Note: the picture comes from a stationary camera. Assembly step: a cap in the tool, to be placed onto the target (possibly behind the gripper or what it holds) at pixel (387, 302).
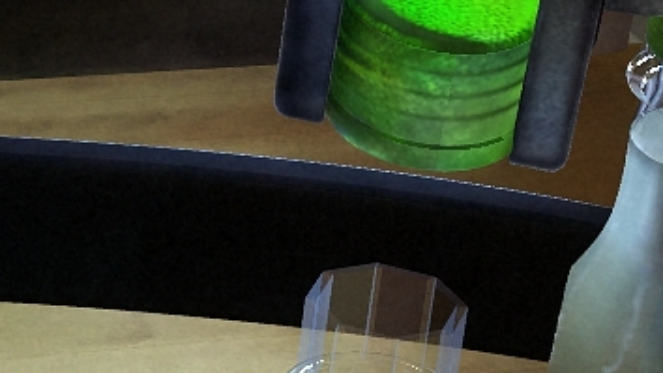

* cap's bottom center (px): [423, 111]
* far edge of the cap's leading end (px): [432, 55]
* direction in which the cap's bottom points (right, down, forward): [-0.13, 0.79, 0.60]
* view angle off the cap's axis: 56°
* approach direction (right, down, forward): [-0.11, 0.87, 0.49]
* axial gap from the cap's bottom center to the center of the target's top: 26.0 mm
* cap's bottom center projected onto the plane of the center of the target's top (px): [397, 296]

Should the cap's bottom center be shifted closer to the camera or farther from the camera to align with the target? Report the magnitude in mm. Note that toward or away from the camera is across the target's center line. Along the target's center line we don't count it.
1.9 mm closer

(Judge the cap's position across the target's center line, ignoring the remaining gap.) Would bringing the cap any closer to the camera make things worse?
No

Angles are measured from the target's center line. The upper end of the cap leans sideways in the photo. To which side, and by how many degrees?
Right, 2°

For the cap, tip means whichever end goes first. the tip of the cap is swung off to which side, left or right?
left

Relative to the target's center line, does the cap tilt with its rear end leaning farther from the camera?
no

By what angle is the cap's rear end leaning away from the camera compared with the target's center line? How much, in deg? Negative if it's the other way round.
-8
